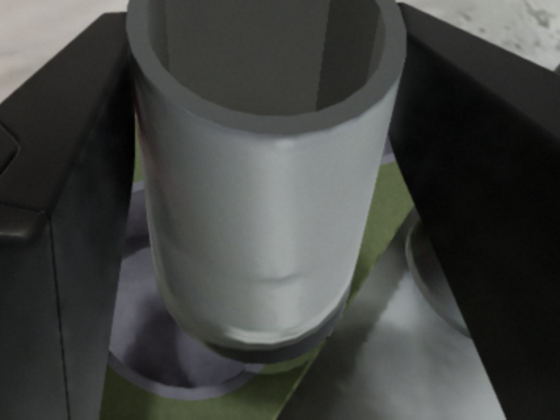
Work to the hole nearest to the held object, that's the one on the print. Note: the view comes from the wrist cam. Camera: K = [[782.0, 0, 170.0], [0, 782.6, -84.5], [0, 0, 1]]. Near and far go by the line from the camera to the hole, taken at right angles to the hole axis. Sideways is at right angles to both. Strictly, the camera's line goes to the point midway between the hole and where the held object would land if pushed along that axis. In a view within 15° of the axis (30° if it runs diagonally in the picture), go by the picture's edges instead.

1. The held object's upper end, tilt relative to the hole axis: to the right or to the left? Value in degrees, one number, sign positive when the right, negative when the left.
-12
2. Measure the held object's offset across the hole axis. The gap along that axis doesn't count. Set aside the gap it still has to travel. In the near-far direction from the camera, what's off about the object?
It's too far from the camera.
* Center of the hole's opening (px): (178, 277)
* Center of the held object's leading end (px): (249, 261)
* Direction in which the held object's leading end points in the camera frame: [0.04, 0.76, 0.65]
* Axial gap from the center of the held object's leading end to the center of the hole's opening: 8.1 mm
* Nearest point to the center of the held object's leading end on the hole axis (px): (187, 257)
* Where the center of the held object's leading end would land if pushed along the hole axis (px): (239, 280)
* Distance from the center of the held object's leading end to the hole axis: 11.1 mm
